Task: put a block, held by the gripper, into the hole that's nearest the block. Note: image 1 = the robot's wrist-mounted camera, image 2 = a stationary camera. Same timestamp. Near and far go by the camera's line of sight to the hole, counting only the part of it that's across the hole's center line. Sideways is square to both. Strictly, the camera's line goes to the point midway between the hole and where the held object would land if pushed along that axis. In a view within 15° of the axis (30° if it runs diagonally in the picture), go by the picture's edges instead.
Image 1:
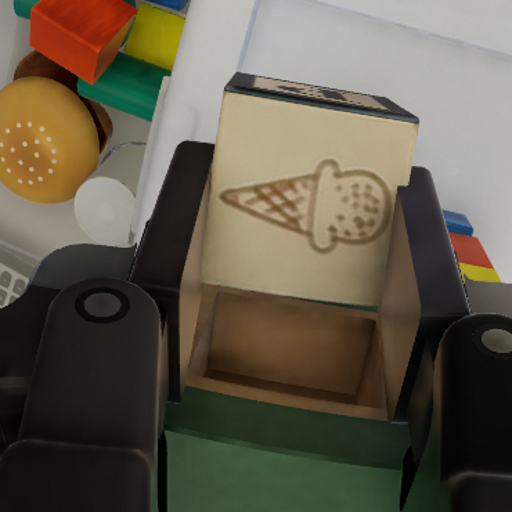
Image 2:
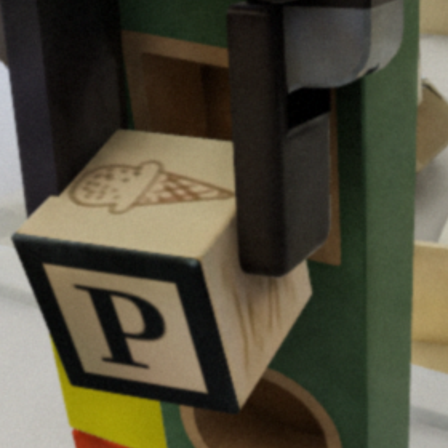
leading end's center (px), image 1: (288, 267)
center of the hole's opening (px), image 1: (292, 345)
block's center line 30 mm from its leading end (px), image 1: (318, 97)
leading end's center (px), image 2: (218, 213)
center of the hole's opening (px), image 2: (234, 152)
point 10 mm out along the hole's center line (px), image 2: (207, 179)
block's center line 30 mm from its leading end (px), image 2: (128, 325)
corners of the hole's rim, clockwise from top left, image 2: (140, 51), (317, 84), (323, 247), (163, 212)
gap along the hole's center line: 13 mm
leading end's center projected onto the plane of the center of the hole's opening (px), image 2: (253, 176)
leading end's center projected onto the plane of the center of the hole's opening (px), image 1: (276, 331)

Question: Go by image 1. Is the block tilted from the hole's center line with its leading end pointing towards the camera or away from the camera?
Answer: towards

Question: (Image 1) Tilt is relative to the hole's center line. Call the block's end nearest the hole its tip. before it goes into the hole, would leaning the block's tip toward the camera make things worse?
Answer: yes

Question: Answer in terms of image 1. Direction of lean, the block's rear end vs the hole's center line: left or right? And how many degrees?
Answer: left, 1°

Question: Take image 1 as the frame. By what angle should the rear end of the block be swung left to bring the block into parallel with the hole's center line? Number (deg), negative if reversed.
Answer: -1

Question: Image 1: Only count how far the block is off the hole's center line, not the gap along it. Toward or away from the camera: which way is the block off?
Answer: Away from the camera

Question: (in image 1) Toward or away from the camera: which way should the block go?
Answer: Toward the camera

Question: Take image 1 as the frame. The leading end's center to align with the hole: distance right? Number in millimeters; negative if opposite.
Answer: 3

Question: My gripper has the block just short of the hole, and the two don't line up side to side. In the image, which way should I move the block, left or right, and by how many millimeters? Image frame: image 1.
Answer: Right, 3 mm

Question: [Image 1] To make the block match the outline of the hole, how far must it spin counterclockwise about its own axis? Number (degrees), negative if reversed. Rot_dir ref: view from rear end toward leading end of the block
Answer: -5

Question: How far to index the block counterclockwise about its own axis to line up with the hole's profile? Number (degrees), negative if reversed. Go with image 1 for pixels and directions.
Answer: -5

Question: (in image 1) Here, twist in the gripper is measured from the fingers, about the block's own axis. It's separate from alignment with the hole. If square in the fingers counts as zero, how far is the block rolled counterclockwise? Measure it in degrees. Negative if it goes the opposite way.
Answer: 1
